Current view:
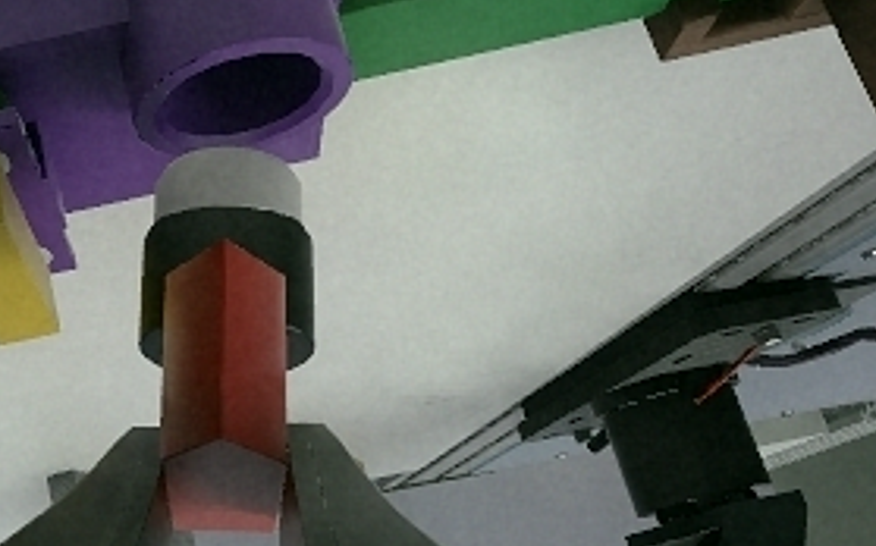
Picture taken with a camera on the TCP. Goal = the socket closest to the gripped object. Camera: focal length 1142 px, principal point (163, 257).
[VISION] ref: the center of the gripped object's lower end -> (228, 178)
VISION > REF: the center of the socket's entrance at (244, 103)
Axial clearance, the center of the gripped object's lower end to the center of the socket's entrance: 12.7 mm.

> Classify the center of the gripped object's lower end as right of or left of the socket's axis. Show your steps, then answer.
Leading end at (228, 178), socket at (244, 103)
Gap along the axis ≈ 12.7 mm
Pushed straight in, it lands at (209, 102)
Its miss has a component of 33.7 px left
Scale that way ≈ 6.71 px/mm
Offset = 33.7 / 6.71 = 5.0 mm
Answer: Left
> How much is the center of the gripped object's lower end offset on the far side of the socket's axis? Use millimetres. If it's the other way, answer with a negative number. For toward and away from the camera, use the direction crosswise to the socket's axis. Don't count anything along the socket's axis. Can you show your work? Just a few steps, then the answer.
Leading end at (228, 178), socket at (244, 103)
Gap along the axis ≈ 12.7 mm
Pushed straight in, it lands at (209, 102)
Its miss has a component of 10.1 px closer to the camera
Scale that way ≈ 3.14 px/mm
Offset = 10.1 / 3.14 = 3.2 mm
Answer: -3.2
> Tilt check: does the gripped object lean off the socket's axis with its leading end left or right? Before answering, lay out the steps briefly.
Leading end at (228, 178)
30 mm back along its center line: (226, 375)
If it were straight, that would be at (278, 375)
The difference has a component of 50.2 px left
At about 7.46 px/mm, that's 50.2 / 7.46 = 6.7 mm
Its back end leans asin(6.7 / 30) = 13° that way, so its leading end points right
Answer: Right
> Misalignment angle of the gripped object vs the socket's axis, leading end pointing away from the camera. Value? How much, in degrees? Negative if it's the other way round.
+6
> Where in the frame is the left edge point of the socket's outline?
(158, 127)
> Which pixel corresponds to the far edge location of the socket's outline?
(253, 141)
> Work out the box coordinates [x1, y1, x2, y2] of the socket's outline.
[158, 55, 330, 146]
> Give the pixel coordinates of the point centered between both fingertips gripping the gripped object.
(225, 395)
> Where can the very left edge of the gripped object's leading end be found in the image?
(159, 183)
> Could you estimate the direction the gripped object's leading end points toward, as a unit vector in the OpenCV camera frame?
[0.04, -0.91, 0.42]
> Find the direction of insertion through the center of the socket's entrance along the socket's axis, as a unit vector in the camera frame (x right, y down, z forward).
[-0.20, -0.91, 0.36]
